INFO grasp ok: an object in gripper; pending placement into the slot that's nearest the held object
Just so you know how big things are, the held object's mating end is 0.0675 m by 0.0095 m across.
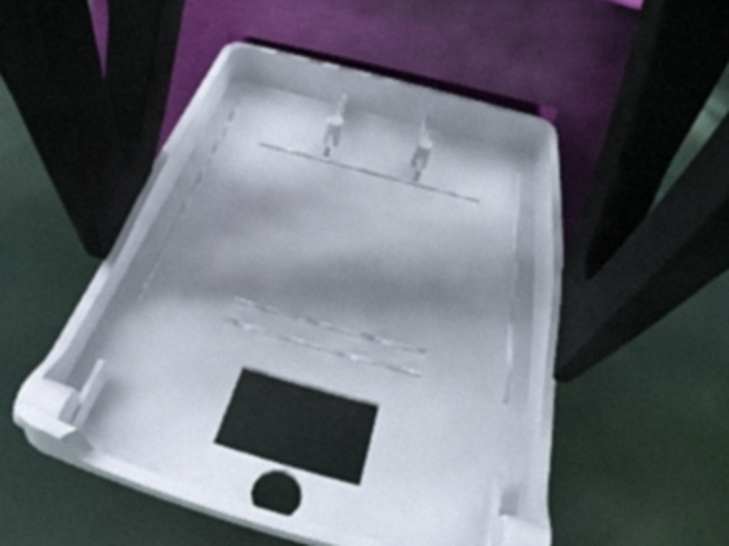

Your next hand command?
Swing the object's tail end 4° to the near side, pivoting on its leading end. Shift the object 0.8 mm to the near side. Then guide it straight in.
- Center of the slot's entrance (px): [388, 90]
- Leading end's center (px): [388, 96]
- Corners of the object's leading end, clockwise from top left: [232, 38], [552, 119], [536, 155], [229, 76]
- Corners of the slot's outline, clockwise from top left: [227, 31], [558, 109], [542, 150], [224, 74]
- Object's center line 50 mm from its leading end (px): [339, 291]
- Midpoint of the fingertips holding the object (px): [336, 299]
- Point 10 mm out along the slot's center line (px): [381, 117]

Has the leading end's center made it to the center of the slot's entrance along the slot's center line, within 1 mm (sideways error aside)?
Yes
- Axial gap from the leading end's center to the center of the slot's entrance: 0.9 mm
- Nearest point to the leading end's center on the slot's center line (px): [387, 92]
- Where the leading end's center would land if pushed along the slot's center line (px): [389, 94]
